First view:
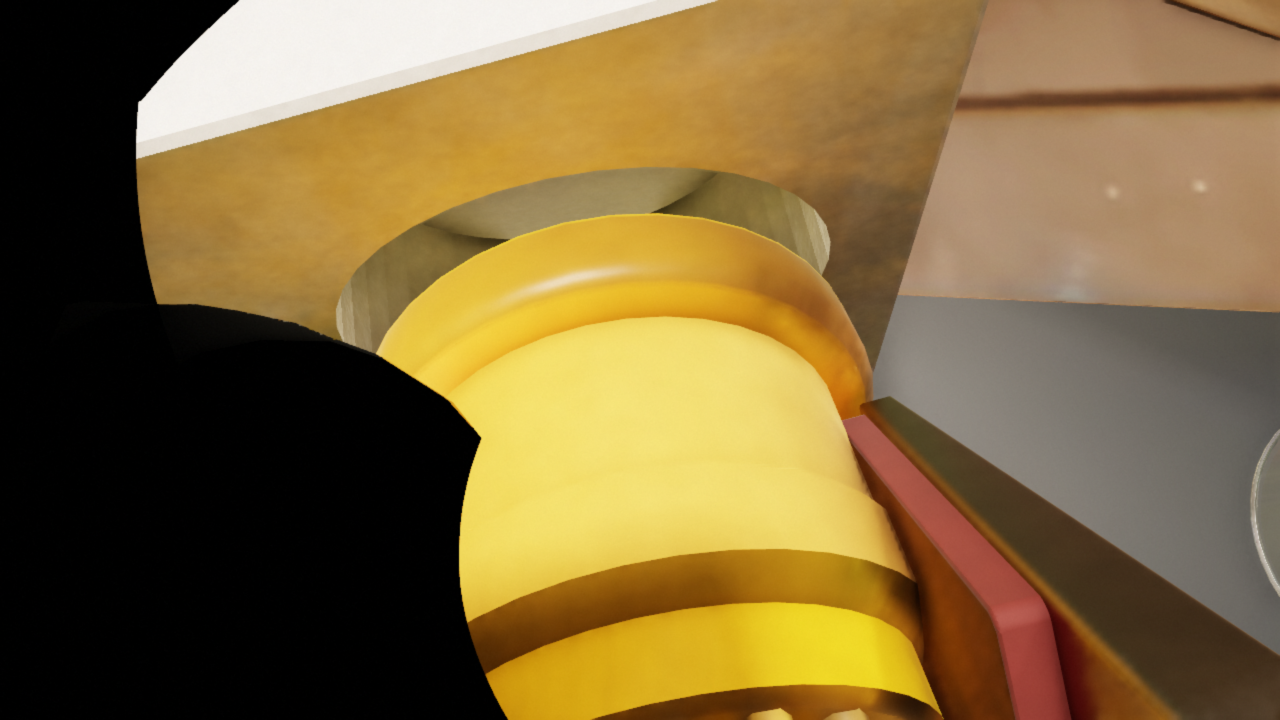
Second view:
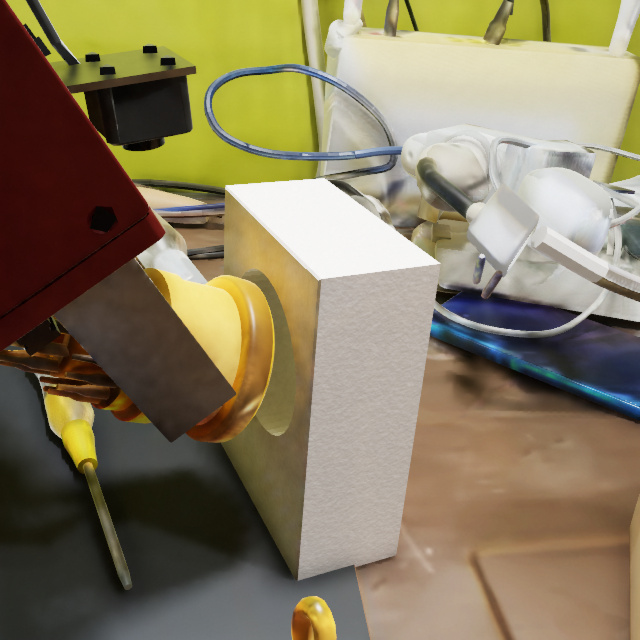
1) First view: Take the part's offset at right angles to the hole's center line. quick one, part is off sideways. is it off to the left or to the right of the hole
to the right
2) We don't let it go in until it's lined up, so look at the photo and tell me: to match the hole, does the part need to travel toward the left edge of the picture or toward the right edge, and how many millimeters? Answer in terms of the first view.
Toward the left edge, 0.9 mm
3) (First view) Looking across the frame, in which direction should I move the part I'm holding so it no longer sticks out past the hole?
To the left.
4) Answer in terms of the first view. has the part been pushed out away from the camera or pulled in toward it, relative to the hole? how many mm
pushed out away from the camera, 0.9 mm
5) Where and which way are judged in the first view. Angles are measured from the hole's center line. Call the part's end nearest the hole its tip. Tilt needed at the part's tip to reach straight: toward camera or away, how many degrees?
Toward, 22°
